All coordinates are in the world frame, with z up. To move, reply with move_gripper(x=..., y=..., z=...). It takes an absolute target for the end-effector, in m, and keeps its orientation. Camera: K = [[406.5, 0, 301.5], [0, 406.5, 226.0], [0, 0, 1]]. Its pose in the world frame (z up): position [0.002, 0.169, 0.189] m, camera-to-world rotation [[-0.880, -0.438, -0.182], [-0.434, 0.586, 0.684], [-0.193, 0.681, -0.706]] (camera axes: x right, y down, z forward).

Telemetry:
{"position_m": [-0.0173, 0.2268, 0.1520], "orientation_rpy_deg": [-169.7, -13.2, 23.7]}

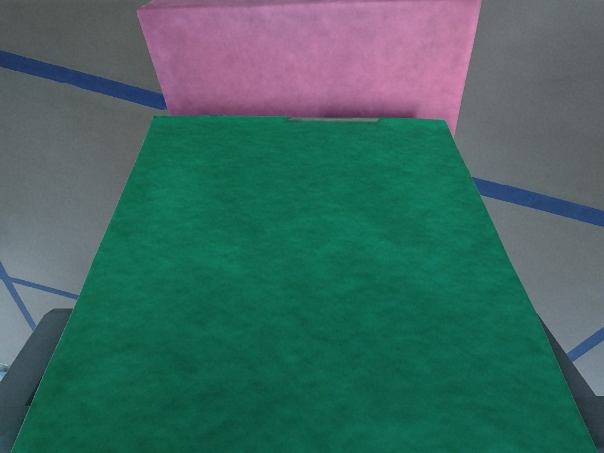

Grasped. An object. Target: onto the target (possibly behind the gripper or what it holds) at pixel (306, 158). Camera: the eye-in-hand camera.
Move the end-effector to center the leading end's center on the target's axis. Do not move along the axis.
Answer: move_gripper(x=-0.0129, y=0.2202, z=0.1520)
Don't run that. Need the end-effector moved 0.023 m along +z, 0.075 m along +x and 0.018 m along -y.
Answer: move_gripper(x=0.0577, y=0.2088, z=0.1750)
